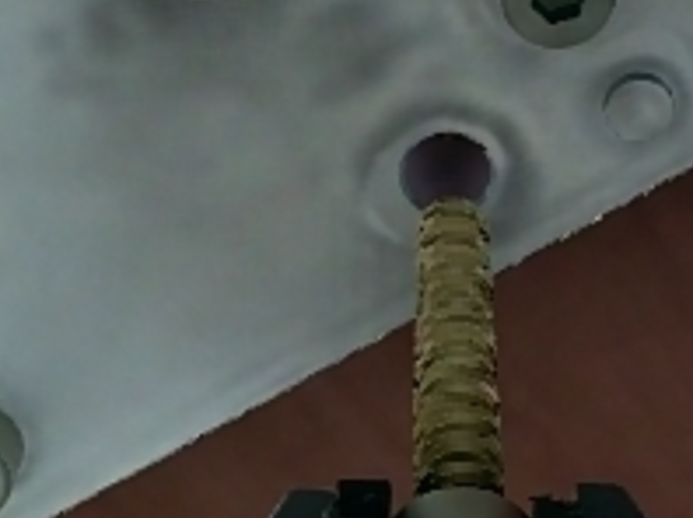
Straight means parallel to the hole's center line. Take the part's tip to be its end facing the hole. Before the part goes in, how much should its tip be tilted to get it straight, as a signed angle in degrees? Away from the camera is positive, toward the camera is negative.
+4°
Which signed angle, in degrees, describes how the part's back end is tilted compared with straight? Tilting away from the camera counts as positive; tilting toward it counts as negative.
+4°
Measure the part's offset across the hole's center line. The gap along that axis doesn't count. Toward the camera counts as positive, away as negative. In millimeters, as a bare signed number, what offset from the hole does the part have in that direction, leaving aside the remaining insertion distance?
3
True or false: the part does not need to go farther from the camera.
False
